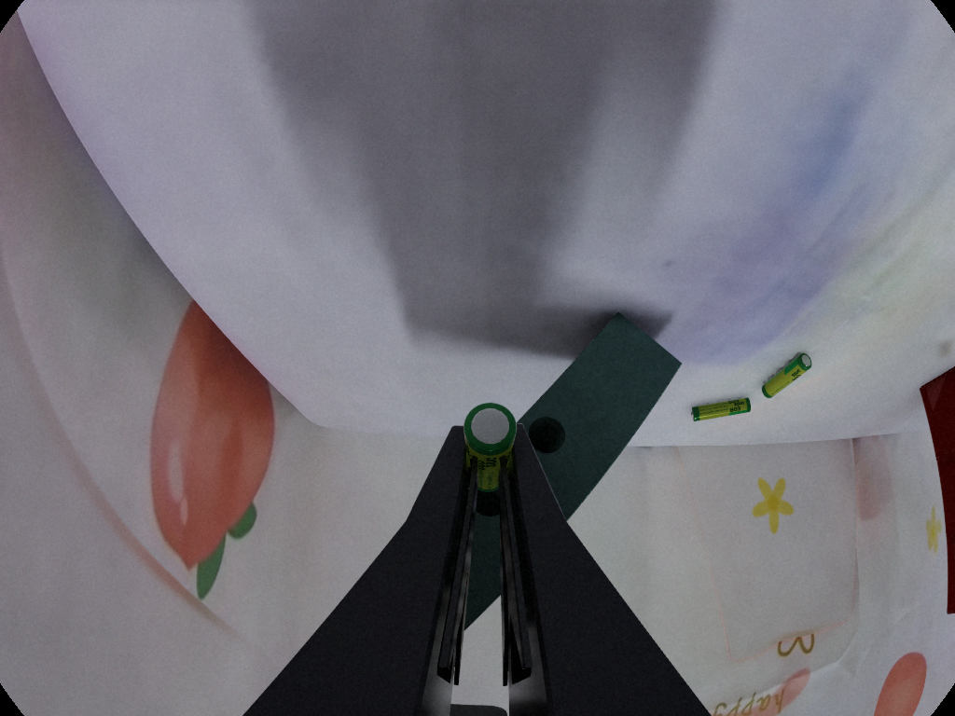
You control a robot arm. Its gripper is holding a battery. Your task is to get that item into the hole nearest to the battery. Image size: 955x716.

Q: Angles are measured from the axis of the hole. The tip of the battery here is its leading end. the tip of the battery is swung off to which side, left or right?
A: right

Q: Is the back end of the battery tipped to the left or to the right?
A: left

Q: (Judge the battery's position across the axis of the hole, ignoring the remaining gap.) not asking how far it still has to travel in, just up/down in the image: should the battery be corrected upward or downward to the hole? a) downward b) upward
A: a

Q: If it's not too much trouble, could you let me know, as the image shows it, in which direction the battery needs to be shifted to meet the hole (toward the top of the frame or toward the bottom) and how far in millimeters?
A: Toward the bottom of the frame, 4.4 mm

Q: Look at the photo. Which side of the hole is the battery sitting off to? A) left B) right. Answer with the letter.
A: A

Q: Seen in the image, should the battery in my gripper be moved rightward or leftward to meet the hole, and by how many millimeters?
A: Rightward, 1.6 mm

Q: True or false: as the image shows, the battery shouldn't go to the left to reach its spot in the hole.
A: True
